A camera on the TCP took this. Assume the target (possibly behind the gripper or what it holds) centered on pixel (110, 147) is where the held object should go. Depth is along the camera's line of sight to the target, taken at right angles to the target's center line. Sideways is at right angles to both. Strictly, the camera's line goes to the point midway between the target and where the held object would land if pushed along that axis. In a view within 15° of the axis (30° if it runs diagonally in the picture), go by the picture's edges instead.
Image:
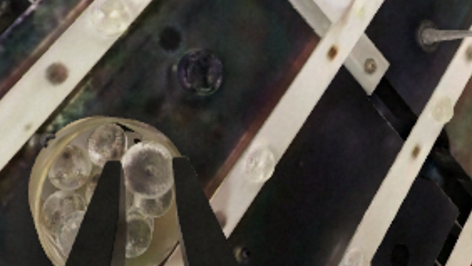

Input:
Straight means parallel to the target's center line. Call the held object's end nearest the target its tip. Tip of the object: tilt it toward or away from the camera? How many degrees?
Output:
Toward, 24°
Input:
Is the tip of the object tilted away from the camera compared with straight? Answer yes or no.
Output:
yes
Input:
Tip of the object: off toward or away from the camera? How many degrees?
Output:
Away, 24°
